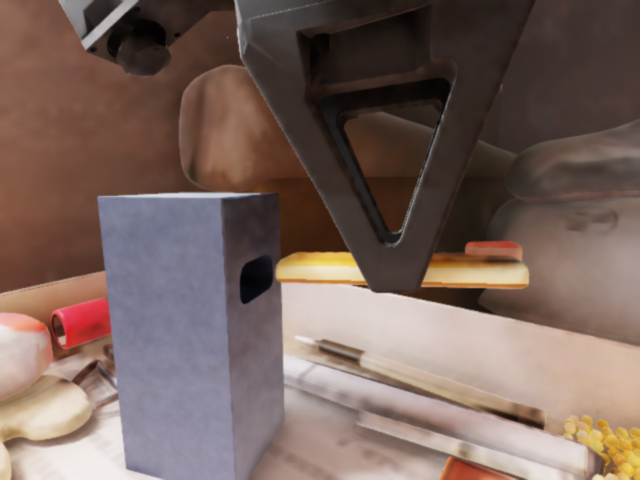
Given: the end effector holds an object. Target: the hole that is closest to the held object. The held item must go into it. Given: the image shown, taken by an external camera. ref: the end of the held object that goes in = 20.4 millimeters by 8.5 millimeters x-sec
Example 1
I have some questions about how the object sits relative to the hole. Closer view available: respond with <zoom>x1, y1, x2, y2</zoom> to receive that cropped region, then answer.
<zoom>130, 60, 500, 430</zoom>
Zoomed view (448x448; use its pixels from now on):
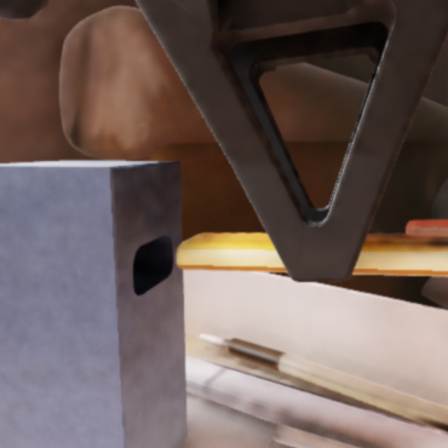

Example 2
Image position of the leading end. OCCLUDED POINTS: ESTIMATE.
x=185, y=250

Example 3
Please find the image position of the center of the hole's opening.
x=154, y=263

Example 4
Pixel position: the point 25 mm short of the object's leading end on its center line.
x=269, y=251

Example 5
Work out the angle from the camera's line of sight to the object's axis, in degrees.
71

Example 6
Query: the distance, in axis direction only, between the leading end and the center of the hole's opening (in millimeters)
8.2

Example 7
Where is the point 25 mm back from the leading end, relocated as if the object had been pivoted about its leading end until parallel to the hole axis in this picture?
x=268, y=256

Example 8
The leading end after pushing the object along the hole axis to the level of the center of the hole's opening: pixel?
x=159, y=249

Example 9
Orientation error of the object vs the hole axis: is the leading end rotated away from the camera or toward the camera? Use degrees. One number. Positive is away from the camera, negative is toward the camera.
-3

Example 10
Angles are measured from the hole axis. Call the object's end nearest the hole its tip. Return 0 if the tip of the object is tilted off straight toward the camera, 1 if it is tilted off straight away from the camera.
0

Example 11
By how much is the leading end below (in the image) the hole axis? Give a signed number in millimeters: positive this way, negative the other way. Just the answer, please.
-4.2

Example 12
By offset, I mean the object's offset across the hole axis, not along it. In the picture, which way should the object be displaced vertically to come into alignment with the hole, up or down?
Down

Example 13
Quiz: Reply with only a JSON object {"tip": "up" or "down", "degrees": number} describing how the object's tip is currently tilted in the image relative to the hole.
{"tip": "down", "degrees": 3}

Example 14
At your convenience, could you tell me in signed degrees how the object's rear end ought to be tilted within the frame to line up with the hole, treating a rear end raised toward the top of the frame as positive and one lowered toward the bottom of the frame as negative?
-3°
